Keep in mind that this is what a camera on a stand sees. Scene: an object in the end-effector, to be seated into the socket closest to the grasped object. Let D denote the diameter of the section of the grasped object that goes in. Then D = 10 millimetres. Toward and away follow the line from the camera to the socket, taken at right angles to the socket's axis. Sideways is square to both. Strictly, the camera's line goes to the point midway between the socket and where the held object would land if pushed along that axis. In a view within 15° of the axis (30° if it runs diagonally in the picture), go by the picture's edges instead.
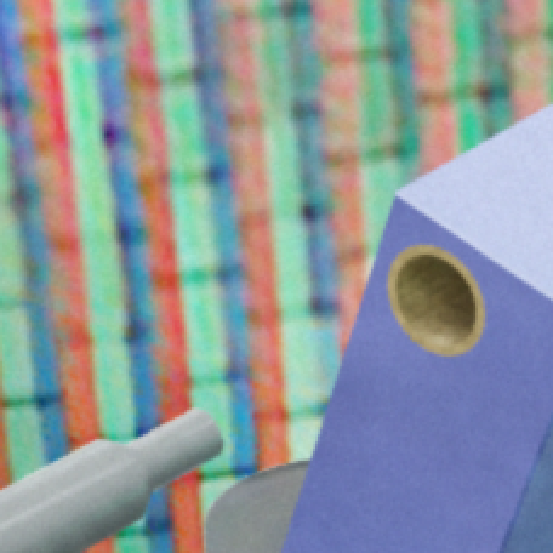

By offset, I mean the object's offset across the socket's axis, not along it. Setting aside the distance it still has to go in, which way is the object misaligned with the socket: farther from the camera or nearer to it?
Farther

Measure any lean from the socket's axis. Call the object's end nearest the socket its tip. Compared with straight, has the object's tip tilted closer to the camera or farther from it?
Closer to the camera.
